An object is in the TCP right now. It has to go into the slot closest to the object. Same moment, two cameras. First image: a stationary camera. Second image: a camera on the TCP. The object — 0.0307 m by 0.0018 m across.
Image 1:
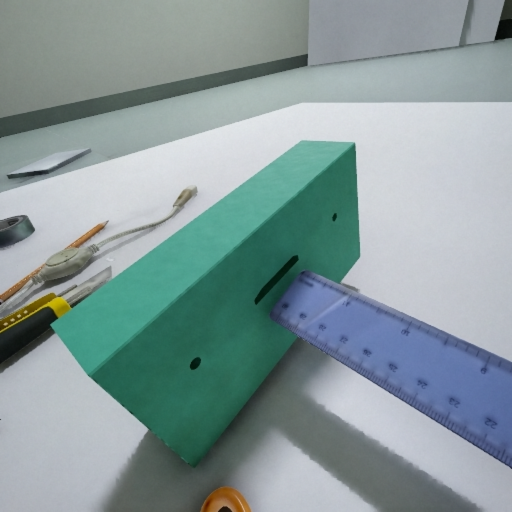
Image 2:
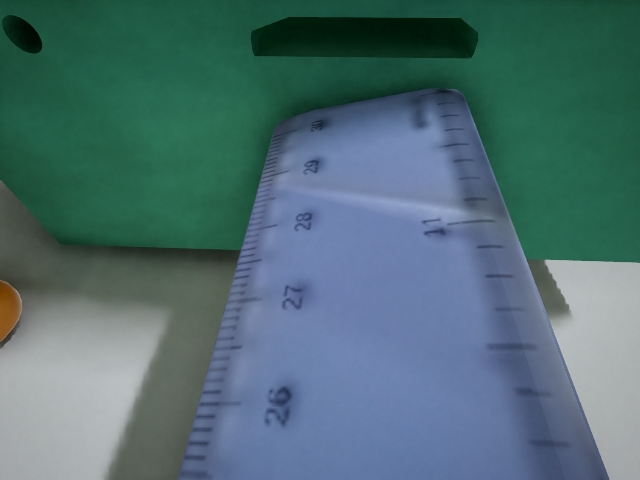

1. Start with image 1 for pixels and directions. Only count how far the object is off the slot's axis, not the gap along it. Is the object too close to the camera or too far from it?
Too far

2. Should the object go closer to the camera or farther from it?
Closer

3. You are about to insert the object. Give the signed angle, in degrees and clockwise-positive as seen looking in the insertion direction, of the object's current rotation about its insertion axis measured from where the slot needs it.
-14°

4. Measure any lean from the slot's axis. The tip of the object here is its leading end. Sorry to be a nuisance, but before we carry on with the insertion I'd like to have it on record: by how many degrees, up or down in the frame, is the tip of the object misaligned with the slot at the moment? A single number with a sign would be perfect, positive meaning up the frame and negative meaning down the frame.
+4°

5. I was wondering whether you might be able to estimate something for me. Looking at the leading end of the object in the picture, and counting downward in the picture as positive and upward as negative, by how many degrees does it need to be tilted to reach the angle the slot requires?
+4°

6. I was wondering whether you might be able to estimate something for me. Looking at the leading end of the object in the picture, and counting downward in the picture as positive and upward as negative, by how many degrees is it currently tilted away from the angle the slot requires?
-4°

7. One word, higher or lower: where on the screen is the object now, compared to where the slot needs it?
lower

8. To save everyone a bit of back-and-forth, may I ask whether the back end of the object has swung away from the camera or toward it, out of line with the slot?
Away

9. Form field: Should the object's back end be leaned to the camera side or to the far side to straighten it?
The back end should be leaned 3° to the camera side.

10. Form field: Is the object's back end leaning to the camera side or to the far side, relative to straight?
The back end leans 3° to the far side.
